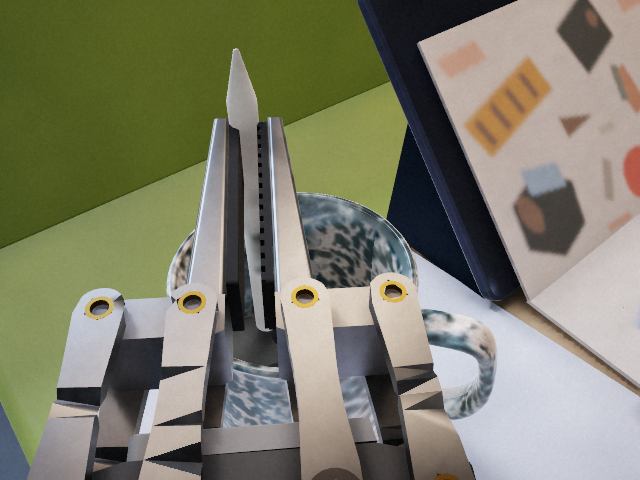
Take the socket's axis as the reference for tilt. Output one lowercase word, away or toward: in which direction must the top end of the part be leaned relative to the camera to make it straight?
away

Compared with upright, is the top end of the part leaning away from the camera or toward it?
toward

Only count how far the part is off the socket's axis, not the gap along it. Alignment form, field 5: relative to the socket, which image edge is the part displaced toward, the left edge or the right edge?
Left edge

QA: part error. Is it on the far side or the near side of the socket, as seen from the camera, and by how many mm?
Far side, 4.4 mm

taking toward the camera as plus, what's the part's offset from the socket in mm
-4.4 mm

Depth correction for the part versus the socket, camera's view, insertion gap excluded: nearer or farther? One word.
nearer
